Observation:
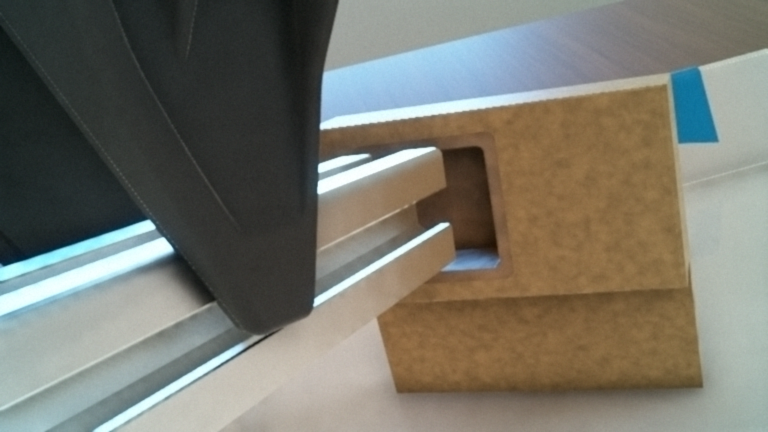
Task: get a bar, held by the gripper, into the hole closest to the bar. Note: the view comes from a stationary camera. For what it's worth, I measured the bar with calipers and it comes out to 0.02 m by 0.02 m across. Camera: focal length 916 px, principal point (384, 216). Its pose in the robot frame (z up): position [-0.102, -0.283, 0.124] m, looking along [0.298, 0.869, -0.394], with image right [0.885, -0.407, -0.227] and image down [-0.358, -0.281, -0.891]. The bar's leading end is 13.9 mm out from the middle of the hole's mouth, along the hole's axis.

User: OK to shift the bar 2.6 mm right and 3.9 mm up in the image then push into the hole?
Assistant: No. That move goes the wrong way. Swing the bar's rear end 6° right and 2° down in the image, pivoting on its leading end. Shift the bar 2.6 mm right and 3.9 mm down in the image. Then guide it straight in.
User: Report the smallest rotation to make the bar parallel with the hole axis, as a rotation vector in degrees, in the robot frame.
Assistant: [3, -1, 5]
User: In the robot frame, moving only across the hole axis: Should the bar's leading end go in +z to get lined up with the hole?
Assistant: no
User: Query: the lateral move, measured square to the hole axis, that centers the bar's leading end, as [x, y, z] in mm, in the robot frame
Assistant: [0.8, -1.9, -4.2]
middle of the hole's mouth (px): (431, 212)
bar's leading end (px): (395, 209)
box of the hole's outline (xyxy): [364, 144, 500, 274]
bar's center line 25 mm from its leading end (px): (329, 242)
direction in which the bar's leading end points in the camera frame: [0.41, -0.20, 0.89]
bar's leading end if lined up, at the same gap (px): (410, 231)
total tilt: 6°
